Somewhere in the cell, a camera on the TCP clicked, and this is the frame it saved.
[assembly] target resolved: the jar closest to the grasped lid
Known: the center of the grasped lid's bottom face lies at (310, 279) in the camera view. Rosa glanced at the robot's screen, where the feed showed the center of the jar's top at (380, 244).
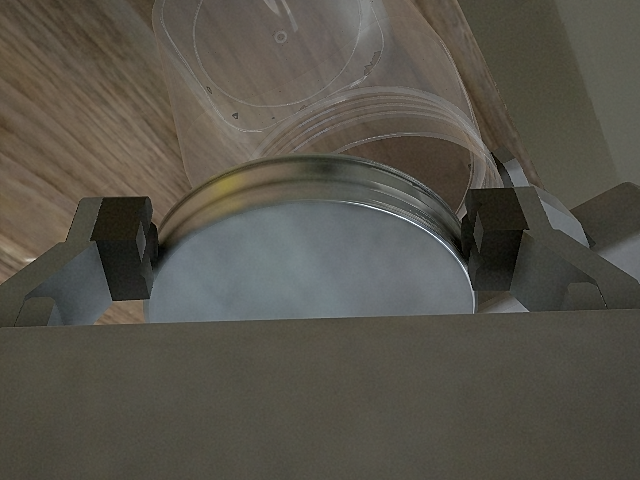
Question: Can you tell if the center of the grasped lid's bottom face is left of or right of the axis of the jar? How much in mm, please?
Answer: Left, 21.0 mm

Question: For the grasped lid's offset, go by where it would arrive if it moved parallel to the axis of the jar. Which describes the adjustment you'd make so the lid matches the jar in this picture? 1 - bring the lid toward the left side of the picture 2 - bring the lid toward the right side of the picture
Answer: 2

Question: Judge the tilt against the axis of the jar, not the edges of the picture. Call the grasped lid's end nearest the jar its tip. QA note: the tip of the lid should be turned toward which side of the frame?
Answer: Left

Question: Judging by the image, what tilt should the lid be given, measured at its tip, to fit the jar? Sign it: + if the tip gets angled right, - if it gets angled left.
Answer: -13°

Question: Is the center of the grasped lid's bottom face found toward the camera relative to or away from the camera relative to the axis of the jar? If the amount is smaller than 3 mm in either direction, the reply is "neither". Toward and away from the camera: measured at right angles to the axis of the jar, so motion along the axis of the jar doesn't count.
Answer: Toward

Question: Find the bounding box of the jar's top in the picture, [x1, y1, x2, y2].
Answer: [246, 131, 506, 335]

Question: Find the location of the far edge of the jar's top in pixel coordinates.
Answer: (407, 321)

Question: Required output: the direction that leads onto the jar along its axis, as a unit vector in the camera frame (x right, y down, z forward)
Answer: [-0.26, -0.66, 0.70]

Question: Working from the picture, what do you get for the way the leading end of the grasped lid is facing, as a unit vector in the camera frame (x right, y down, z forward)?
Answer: [-0.02, -0.69, 0.72]

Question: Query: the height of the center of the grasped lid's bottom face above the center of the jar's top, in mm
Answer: 10.6 mm

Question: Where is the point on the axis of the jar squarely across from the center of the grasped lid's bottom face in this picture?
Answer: (392, 271)

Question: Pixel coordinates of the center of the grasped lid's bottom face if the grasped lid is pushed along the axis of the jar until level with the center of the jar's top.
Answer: (300, 251)
